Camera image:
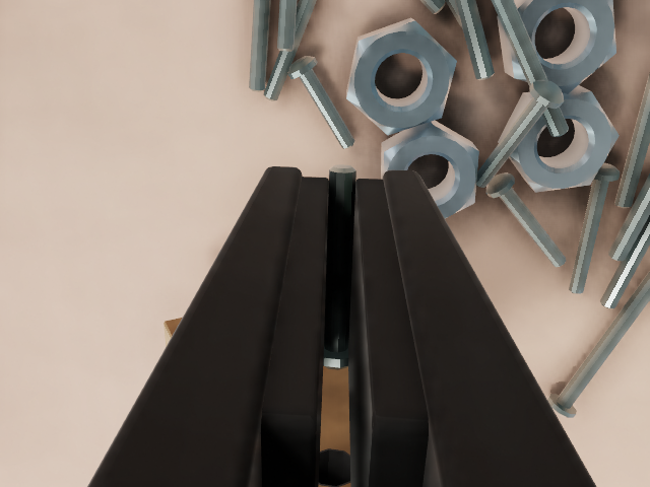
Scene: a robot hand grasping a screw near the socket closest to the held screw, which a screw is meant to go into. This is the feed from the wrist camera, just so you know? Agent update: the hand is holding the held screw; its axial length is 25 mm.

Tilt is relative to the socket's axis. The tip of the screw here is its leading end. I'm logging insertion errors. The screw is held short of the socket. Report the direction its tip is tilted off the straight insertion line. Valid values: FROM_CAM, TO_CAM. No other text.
TO_CAM
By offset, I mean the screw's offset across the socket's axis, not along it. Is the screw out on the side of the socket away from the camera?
No
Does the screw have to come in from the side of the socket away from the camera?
No
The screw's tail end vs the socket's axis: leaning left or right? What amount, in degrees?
0.6 deg right
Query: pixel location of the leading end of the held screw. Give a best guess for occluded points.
(335,364)
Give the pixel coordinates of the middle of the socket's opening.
(332,467)
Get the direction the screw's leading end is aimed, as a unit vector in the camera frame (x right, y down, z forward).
[-0.03, 0.95, 0.32]
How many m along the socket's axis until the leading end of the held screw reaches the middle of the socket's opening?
0.0200 m
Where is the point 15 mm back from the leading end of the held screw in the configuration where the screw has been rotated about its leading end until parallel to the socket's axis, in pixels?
(338,253)
